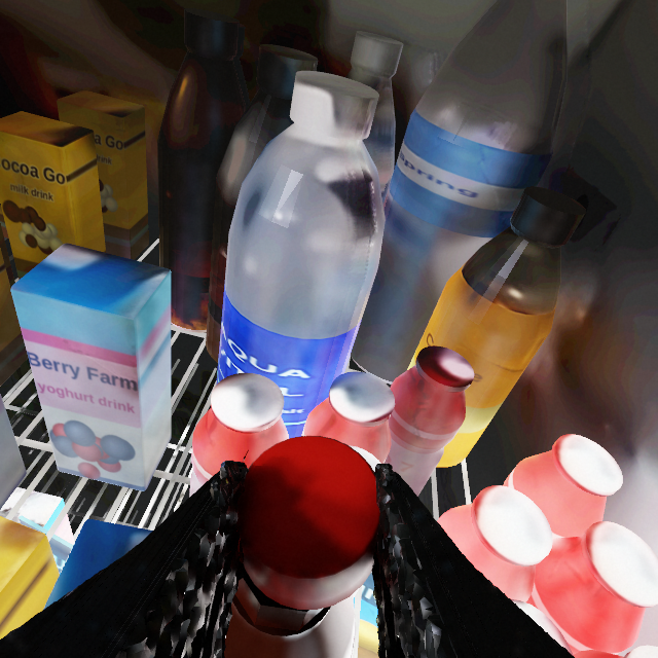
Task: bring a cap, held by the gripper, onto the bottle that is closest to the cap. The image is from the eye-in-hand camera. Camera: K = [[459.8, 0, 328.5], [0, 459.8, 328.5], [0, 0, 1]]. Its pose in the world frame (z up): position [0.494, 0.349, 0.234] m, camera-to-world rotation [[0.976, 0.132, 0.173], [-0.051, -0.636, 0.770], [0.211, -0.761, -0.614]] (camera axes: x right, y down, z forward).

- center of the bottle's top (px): (290,550)
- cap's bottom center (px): (310,529)
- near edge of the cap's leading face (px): (285,606)
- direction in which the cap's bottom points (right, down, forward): [-0.03, 0.71, 0.71]
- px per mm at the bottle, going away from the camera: 4.5
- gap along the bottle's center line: 5.2 mm
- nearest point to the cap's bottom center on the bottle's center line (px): (294,538)
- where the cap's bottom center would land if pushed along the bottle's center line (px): (305,541)
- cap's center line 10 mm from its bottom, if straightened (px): (319,505)

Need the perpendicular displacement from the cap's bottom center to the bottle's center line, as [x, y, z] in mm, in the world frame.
[-3.4, -2.2, 0.0]

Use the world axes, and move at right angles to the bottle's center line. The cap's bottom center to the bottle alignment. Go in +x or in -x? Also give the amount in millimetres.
3.4 mm -x

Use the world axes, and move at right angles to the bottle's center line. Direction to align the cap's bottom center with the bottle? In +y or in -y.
-y

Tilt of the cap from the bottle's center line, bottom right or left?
right

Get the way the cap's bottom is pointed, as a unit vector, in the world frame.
[0.19, 0.10, -0.98]

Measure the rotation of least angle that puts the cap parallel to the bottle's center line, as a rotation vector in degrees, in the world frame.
[-5, 11, 0]

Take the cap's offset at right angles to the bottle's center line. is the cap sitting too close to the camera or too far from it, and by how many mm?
too far from the camera, 3.2 mm

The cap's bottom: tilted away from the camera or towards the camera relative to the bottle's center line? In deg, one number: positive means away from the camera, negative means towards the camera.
9

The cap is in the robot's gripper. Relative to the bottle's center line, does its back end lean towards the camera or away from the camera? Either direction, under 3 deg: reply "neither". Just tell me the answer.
towards
